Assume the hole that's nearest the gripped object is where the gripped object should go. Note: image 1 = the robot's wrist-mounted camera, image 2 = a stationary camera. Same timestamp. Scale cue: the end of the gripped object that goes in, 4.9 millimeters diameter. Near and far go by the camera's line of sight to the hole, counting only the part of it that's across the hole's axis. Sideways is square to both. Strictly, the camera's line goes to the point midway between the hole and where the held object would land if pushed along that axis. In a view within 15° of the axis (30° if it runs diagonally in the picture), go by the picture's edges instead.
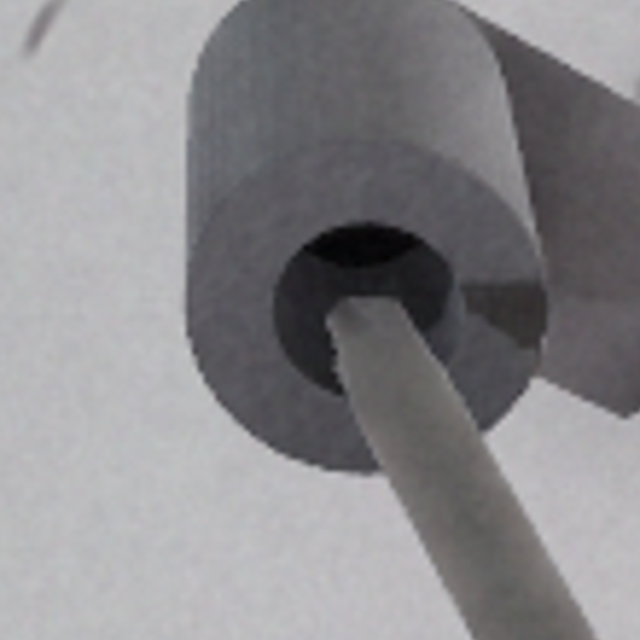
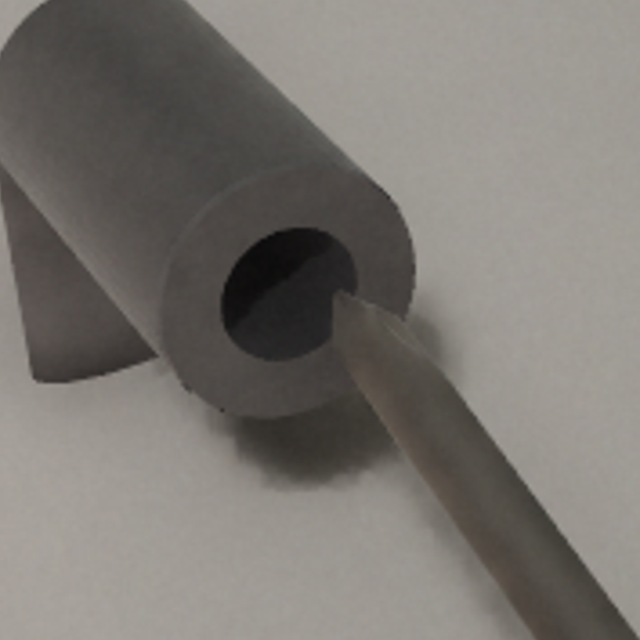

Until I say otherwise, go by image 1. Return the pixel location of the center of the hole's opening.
(368, 312)

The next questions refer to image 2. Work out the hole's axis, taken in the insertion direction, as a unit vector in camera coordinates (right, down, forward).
[-0.30, -0.37, 0.88]

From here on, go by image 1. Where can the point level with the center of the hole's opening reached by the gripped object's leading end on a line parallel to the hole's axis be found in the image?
(345, 265)

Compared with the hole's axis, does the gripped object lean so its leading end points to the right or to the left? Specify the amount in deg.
11° left

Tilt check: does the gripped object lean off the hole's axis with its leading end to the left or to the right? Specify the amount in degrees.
11° left

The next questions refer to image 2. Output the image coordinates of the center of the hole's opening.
(289, 294)

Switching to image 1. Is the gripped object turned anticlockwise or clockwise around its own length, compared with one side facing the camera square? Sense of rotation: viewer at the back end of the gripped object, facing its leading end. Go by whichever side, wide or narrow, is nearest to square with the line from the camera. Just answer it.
Clockwise

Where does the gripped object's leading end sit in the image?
(348, 301)

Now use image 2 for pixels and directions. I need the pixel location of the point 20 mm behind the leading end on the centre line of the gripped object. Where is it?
(486, 498)

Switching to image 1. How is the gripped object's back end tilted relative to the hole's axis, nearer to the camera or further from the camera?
Further

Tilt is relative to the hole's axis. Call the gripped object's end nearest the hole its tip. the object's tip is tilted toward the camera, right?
yes

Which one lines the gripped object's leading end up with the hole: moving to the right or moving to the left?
Right

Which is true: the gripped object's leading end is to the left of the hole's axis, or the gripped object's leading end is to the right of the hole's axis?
Left

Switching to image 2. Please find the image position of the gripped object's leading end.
(338, 293)

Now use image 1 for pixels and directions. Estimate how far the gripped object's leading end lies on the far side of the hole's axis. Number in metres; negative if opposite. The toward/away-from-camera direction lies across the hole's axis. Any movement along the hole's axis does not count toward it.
-0.0026

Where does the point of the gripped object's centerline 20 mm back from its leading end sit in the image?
(451, 487)

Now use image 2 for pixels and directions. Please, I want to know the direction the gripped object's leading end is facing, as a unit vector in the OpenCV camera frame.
[-0.35, -0.57, 0.74]

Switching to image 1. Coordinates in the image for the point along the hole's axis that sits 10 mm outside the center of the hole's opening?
(375, 377)

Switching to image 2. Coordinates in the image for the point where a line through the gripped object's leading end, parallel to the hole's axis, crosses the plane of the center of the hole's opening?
(302, 256)

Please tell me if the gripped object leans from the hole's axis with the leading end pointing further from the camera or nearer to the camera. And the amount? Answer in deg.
13° nearer

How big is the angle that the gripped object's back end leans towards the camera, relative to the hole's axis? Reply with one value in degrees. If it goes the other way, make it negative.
-13

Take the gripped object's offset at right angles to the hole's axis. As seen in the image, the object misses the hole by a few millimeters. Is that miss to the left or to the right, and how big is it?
To the right, 2.4 mm

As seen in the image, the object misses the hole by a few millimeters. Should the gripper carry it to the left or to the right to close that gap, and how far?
To the left, 2.4 mm
